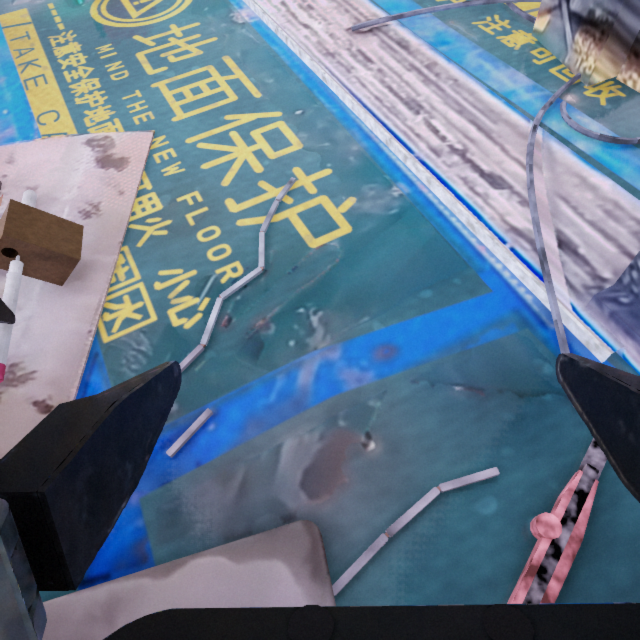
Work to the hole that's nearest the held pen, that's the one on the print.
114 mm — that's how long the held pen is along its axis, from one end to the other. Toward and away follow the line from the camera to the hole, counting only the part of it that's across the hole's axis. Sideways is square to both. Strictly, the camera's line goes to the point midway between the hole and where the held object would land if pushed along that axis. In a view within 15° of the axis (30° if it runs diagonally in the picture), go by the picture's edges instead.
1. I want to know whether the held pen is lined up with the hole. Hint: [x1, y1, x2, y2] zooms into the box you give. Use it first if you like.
[0, 210, 100, 310]
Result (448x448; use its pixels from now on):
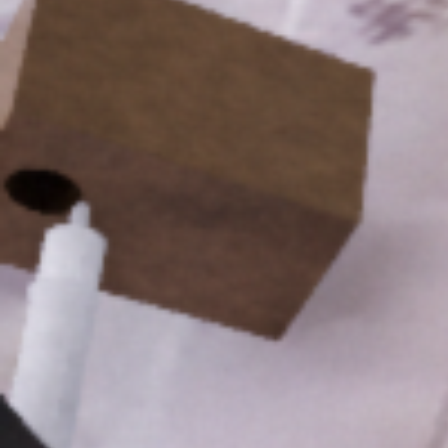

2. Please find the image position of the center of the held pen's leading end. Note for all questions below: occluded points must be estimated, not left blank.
[82, 204]

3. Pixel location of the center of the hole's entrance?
[43, 191]

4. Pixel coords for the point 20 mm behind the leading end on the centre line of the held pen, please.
[66, 290]

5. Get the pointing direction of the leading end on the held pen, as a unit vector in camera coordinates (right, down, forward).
[-0.15, -0.86, 0.48]

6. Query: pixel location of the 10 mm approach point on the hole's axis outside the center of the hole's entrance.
[35, 230]

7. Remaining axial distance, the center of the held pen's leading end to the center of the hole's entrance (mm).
4 mm

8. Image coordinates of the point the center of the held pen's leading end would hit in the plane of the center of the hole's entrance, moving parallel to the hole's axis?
[85, 189]

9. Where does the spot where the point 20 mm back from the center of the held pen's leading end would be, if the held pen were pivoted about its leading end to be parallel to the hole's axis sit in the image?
[67, 284]

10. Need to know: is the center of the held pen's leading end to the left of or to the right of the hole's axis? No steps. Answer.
Right

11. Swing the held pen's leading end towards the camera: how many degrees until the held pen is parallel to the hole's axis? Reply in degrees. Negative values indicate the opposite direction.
-6

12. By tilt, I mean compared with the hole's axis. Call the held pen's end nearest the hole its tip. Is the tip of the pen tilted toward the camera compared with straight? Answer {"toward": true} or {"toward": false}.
{"toward": true}

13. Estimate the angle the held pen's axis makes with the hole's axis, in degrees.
6
